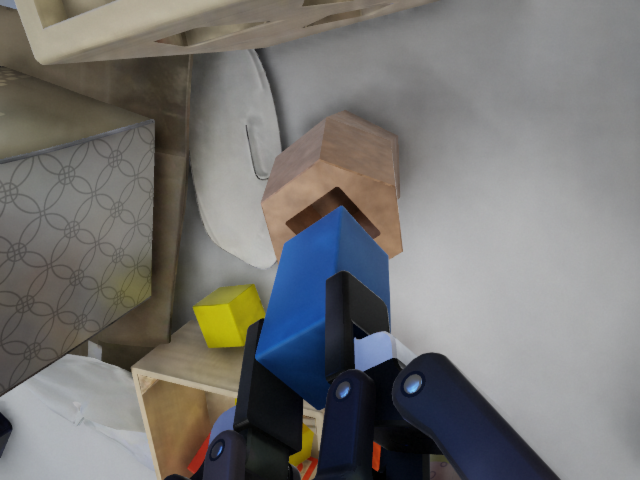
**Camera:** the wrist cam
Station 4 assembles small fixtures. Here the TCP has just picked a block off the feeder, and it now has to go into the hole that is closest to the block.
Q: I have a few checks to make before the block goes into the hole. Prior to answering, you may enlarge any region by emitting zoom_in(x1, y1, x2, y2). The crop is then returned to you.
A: zoom_in(210, 110, 420, 320)
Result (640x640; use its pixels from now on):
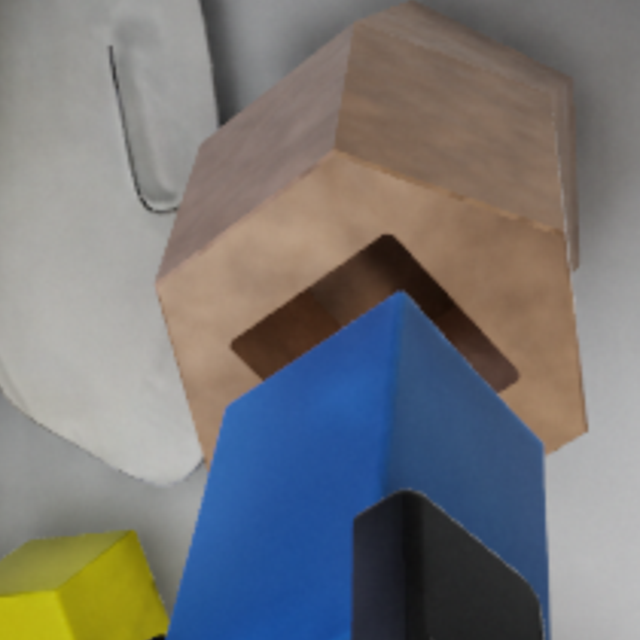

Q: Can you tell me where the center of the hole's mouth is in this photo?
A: x=375, y=361

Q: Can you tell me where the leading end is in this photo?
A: x=385, y=425

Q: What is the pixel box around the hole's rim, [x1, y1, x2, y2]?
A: [226, 228, 525, 480]

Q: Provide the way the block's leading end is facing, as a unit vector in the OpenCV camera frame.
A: [0.08, -0.57, 0.82]

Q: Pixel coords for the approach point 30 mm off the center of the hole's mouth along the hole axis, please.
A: x=363, y=486

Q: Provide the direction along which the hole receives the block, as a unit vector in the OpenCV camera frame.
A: [0.07, -0.56, 0.82]

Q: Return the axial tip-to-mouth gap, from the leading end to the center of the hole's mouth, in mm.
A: 28.5

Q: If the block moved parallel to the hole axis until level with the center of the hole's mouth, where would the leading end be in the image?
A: x=394, y=310

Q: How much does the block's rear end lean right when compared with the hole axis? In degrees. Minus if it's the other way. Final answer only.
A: -1

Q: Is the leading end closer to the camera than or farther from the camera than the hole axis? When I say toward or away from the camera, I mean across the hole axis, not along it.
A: closer
